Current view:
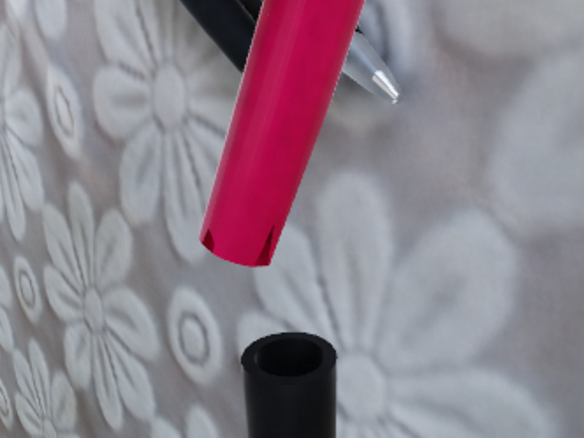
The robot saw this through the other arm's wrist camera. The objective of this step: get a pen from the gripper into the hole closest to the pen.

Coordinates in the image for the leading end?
(238, 246)
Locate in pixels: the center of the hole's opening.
(290, 356)
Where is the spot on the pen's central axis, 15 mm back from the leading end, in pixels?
(288, 88)
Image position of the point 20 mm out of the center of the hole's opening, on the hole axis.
(284, 171)
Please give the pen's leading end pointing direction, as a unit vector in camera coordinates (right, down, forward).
[-0.30, 0.82, 0.48]
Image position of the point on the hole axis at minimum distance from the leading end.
(286, 233)
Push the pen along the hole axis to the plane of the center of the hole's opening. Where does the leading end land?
(246, 372)
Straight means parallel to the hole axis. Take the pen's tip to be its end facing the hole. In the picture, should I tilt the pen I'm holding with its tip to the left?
No
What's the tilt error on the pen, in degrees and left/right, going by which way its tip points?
19° left
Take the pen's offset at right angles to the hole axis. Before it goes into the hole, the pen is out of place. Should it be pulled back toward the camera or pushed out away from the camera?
Pushed out
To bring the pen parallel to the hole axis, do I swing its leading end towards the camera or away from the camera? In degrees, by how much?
3° towards
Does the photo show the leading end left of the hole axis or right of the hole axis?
left
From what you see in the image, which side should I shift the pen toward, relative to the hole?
The right
